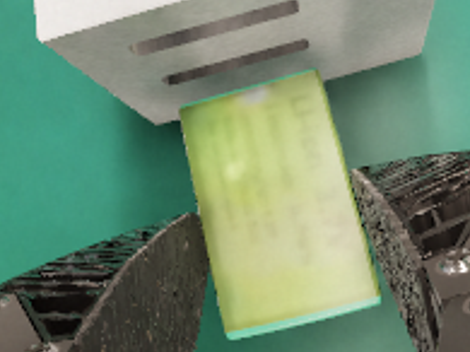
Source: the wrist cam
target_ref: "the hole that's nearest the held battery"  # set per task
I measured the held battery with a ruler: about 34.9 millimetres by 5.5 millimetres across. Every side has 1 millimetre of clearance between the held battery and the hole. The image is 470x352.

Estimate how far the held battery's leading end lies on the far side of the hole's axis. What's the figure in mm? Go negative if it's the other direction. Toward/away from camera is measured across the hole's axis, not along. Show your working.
Leading end at (248,89), hole at (235,63)
Gap along the axis ≈ 7.3 mm
Pushed straight in, it lands at (242,61)
Its miss has a component of 0.3 px towards the camera
Scale that way ≈ 1.41 px/mm
Offset = 0.3 / 1.41 = 0.2 mm
Final answer: -0.2
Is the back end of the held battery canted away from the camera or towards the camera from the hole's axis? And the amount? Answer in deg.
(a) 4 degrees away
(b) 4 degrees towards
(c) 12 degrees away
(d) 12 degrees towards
b
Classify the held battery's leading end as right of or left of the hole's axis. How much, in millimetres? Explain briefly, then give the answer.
Leading end at (248,89), hole at (235,63)
Gap along the axis ≈ 7.3 mm
Pushed straight in, it lands at (242,61)
Its miss has a component of 6.9 px right
Scale that way ≈ 4.12 px/mm
Offset = 6.9 / 4.12 = 1.7 mm
Final answer: right, 1.7 mm
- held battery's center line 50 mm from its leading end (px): (299,296)
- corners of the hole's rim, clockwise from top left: (159,78), (307,37), (310,48), (168,86)
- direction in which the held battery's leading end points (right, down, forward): [-0.22, -0.88, 0.43]
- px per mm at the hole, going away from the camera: 1.4
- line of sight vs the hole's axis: 70 degrees
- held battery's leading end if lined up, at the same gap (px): (241,91)
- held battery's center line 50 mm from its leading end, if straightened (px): (297,297)
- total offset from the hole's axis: 1.7 mm
